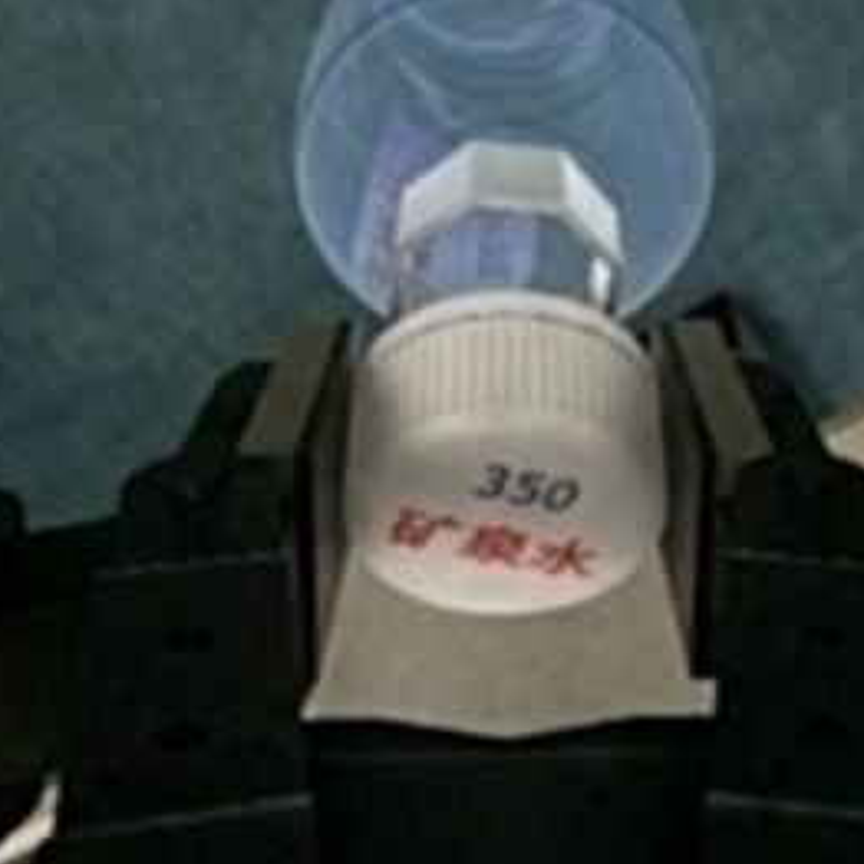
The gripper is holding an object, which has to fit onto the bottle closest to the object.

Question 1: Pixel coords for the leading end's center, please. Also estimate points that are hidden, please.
[505, 397]

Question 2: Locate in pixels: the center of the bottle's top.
[505, 297]

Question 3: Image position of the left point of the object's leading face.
[354, 398]

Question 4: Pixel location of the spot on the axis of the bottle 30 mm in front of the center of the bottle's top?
[504, 470]

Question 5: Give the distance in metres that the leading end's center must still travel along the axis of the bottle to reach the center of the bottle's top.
0.0100 m

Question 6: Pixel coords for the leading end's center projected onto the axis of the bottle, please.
[504, 347]

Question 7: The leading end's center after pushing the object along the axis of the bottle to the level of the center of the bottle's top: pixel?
[506, 345]

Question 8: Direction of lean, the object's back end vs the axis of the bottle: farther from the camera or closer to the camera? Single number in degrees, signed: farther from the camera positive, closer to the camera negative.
12

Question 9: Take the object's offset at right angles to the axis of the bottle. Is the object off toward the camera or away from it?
away

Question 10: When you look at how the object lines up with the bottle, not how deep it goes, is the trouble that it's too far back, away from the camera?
Yes

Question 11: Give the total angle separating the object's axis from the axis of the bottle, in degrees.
12°
